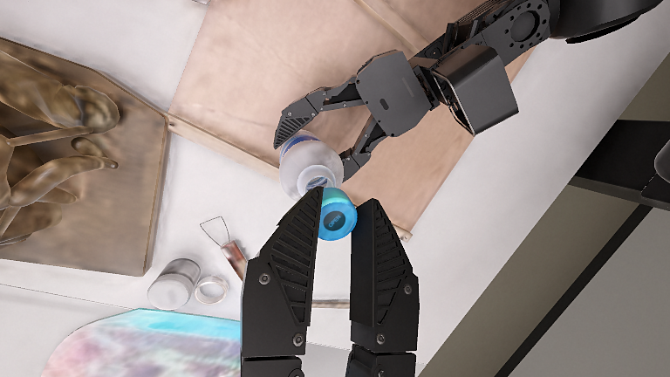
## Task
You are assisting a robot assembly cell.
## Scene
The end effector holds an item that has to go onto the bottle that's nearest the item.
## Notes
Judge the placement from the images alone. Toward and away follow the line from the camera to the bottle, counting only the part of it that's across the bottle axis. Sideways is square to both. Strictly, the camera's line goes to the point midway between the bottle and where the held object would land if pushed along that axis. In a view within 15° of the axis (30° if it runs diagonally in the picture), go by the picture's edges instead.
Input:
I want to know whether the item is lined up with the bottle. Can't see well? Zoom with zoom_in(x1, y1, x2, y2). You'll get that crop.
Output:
zoom_in(280, 170, 380, 270)
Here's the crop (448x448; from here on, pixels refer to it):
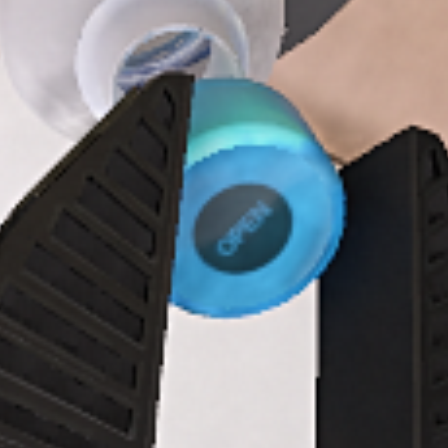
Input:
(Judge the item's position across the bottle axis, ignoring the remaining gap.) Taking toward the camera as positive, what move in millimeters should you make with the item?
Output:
2.6 mm
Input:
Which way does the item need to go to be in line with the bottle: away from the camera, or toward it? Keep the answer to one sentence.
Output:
It needs to go toward the camera.
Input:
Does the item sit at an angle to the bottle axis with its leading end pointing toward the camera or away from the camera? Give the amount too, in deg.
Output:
4° toward
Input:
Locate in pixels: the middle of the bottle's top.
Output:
(177, 89)
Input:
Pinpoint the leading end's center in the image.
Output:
(215, 171)
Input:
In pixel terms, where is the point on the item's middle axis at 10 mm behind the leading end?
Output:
(231, 204)
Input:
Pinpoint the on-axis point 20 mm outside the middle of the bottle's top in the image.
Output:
(197, 131)
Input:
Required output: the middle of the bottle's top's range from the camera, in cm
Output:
17.8 cm
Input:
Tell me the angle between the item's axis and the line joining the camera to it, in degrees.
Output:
30
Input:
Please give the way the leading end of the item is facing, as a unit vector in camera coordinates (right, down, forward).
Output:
[-0.25, -0.38, 0.89]
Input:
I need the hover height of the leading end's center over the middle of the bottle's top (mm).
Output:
30.2
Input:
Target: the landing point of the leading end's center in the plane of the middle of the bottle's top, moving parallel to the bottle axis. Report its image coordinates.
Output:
(183, 102)
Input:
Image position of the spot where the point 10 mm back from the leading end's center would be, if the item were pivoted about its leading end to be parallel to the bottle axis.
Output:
(229, 200)
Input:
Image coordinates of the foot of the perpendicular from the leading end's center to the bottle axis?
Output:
(209, 157)
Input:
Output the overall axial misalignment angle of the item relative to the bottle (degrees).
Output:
4
